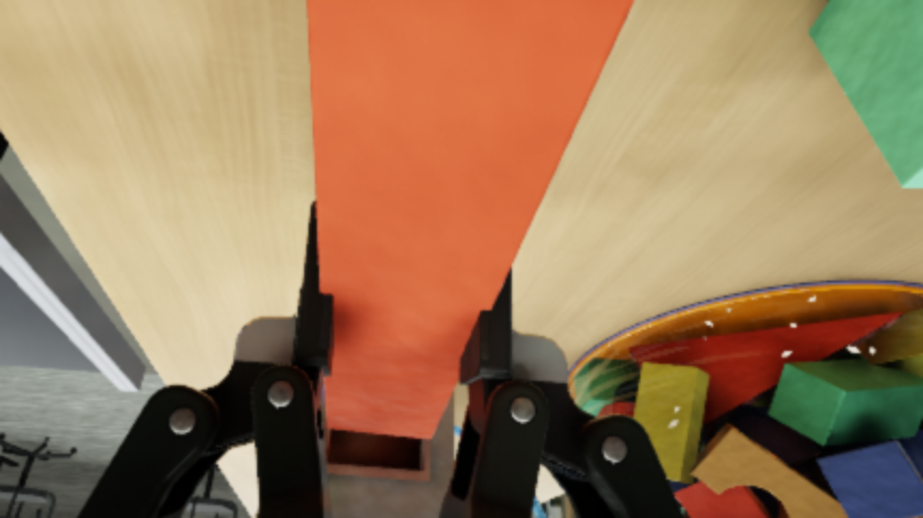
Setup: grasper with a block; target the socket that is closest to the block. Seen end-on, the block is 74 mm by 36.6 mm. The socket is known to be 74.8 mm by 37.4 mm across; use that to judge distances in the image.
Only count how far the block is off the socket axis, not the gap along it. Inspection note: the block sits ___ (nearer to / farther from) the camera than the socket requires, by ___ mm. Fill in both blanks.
Farther from, 6.0 mm
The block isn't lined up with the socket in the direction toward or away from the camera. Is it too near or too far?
Too far
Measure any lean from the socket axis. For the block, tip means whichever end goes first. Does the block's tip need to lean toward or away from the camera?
It needs to lean away from the camera.
